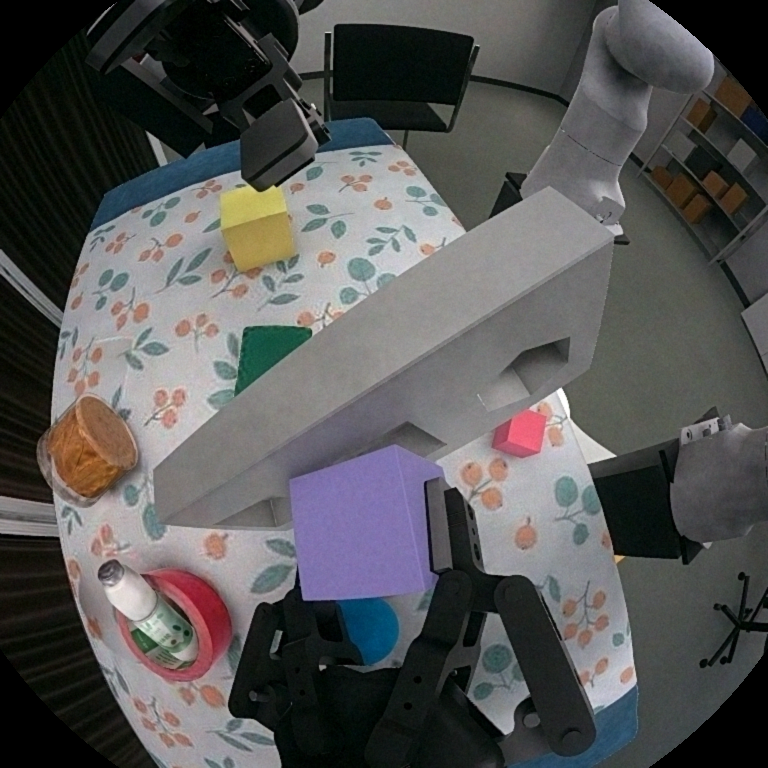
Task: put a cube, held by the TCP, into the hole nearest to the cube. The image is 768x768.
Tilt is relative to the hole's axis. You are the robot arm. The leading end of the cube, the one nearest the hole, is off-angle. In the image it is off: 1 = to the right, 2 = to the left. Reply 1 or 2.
1

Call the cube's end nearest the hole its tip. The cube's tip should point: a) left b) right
a

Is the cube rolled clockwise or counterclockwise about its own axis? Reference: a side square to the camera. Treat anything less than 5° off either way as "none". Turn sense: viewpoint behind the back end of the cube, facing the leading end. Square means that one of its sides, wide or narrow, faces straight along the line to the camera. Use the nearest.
counterclockwise

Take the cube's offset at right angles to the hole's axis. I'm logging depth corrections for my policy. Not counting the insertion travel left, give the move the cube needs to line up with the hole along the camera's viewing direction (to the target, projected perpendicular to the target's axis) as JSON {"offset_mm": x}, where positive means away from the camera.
{"offset_mm": 4.4}

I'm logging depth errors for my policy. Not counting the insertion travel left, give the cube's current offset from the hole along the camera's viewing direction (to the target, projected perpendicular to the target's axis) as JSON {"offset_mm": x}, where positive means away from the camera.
{"offset_mm": -4.4}

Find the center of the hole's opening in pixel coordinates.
(382, 460)

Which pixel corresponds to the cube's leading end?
(370, 474)

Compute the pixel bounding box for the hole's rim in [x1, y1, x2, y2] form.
[304, 420, 447, 486]

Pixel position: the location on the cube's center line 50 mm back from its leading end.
(391, 588)

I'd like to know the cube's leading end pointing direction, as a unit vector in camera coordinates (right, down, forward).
[-0.17, -0.84, 0.51]

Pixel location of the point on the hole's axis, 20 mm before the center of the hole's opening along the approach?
(397, 501)

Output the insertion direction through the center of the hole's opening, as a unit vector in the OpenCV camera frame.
[-0.34, -0.79, 0.51]

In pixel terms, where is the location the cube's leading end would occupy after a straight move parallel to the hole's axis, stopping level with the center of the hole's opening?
(366, 463)
